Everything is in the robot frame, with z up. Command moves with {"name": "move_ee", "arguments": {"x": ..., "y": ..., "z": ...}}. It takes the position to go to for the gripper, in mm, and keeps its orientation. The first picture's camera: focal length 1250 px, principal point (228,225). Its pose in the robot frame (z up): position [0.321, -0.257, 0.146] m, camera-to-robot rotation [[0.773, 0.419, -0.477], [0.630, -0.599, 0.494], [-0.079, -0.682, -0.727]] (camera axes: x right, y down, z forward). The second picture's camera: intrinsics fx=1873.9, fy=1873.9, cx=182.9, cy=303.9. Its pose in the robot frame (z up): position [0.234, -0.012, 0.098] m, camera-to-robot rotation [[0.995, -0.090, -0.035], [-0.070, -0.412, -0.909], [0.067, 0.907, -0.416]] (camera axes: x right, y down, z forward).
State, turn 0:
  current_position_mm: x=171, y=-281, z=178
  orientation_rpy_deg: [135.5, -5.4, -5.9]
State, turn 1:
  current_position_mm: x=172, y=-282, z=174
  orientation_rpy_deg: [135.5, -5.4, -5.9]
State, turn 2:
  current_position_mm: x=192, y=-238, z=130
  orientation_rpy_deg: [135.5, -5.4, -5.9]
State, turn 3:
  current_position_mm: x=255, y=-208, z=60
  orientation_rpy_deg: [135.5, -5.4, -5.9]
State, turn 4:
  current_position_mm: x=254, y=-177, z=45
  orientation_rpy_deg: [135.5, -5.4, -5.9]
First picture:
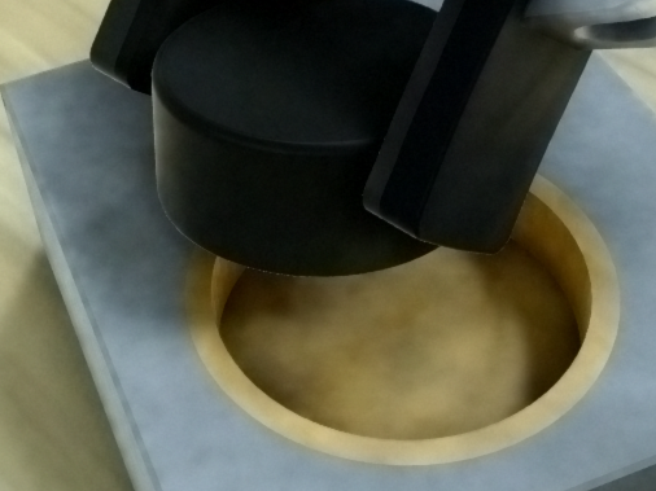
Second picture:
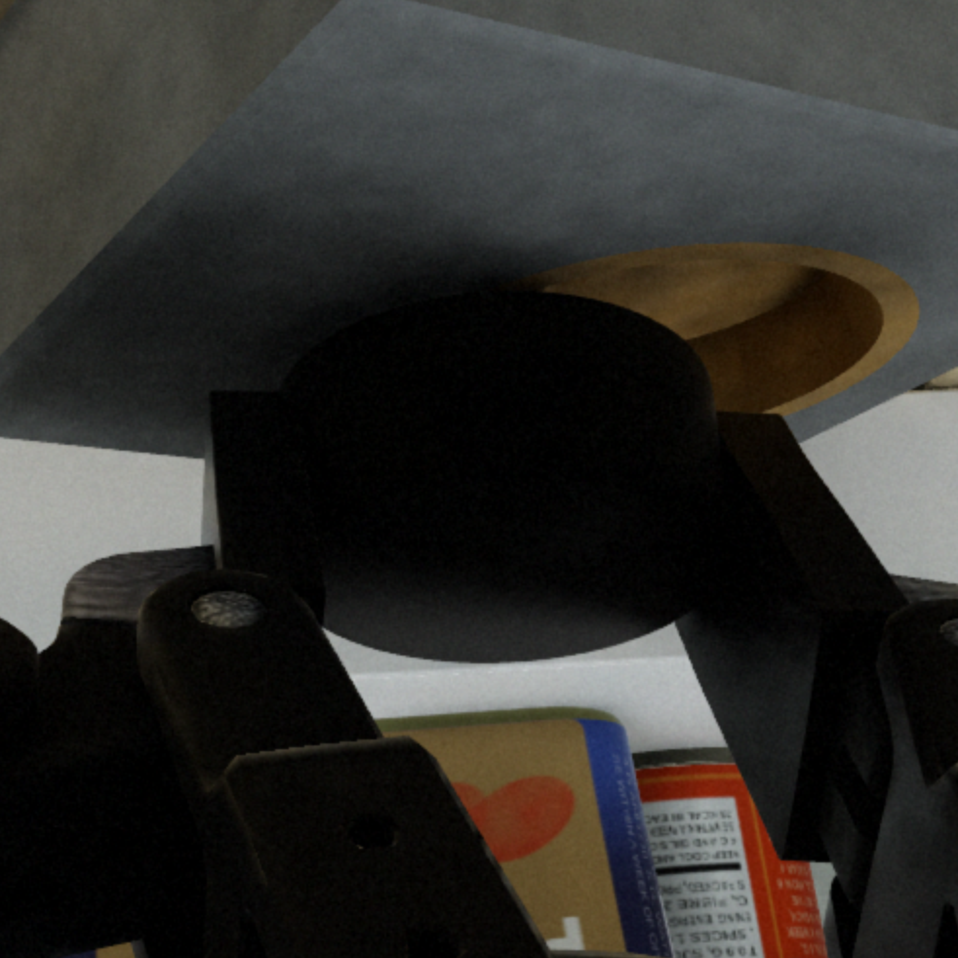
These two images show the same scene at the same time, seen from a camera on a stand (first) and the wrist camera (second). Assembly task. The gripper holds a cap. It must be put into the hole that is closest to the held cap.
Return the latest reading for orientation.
[135.5, -5.4, -5.9]
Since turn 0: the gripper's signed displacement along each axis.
x=83, y=104, z=-133
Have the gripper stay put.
{"name": "move_ee", "arguments": {"x": 254, "y": -177, "z": 45}}
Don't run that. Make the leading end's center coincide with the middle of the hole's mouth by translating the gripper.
{"name": "move_ee", "arguments": {"x": 269, "y": -181, "z": 40}}
